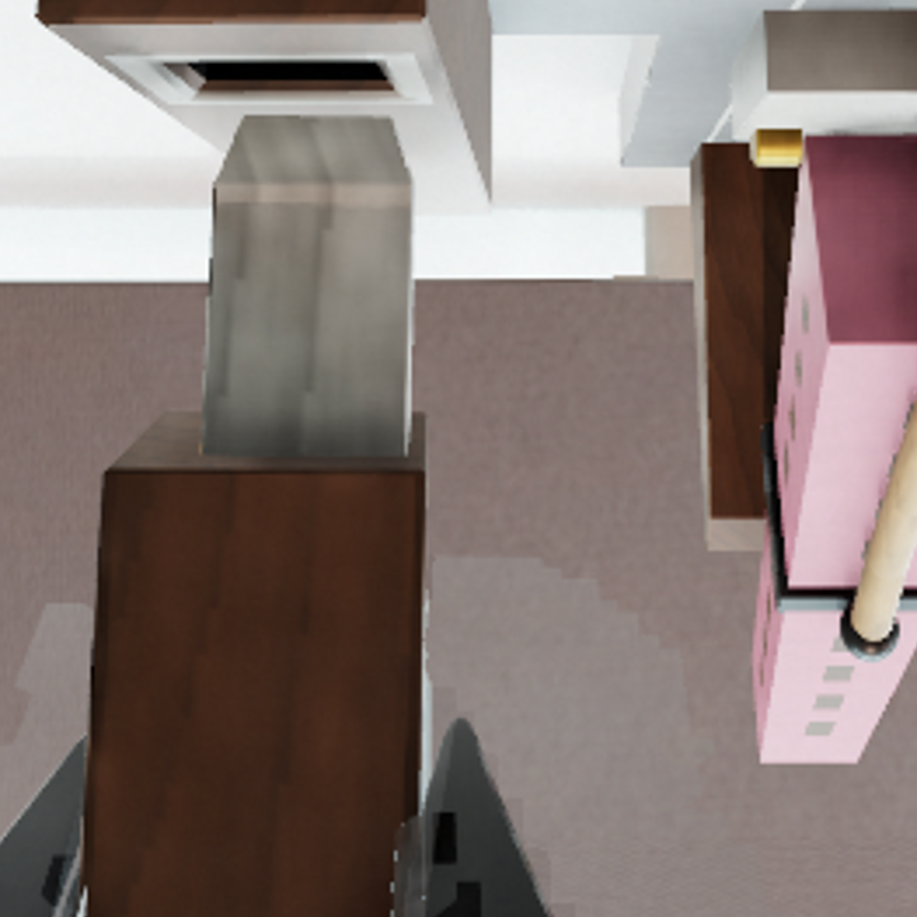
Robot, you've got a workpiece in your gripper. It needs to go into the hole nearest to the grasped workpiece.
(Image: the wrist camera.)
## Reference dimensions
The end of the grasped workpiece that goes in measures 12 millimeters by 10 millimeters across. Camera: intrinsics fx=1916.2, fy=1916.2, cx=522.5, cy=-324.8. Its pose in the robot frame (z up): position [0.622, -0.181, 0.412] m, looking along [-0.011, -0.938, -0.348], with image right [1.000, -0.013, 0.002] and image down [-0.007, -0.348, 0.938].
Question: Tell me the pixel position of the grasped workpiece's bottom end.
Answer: (322, 117)
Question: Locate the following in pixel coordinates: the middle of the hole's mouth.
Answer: (281, 81)
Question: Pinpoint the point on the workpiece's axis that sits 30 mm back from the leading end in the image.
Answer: (300, 738)
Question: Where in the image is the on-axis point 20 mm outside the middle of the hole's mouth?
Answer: (265, 478)
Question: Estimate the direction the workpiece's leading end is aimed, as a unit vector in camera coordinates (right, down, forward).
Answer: [0.01, -0.97, 0.24]
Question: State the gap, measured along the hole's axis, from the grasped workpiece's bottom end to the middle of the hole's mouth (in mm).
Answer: 2 mm
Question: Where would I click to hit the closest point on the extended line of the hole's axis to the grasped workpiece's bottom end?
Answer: (279, 121)
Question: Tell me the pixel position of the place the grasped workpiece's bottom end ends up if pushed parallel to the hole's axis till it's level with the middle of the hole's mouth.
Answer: (323, 76)
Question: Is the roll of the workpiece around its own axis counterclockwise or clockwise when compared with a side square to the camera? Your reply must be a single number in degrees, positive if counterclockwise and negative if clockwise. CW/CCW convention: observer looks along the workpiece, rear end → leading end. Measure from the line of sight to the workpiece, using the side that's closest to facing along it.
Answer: 3
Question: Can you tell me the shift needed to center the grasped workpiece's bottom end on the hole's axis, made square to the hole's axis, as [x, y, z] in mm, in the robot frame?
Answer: [-2.5, -1.6, 0.0]
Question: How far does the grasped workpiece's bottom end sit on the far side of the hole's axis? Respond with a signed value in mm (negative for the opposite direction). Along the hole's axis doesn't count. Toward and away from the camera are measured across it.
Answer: -2
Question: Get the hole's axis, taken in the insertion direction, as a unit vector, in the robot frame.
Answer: [0.00, 0.00, -1.00]
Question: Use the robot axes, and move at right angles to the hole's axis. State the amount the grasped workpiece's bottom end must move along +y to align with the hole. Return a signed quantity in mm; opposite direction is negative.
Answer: -2
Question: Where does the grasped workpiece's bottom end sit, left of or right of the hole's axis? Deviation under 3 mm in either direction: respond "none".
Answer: none
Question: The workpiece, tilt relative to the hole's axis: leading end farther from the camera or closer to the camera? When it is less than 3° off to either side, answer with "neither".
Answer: Closer
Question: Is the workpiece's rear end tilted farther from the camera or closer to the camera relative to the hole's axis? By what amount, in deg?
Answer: Farther, 7°
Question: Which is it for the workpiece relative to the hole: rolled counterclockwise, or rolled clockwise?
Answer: Clockwise
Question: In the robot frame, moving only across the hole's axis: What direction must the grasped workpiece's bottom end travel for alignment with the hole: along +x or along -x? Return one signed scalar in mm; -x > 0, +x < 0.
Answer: 2
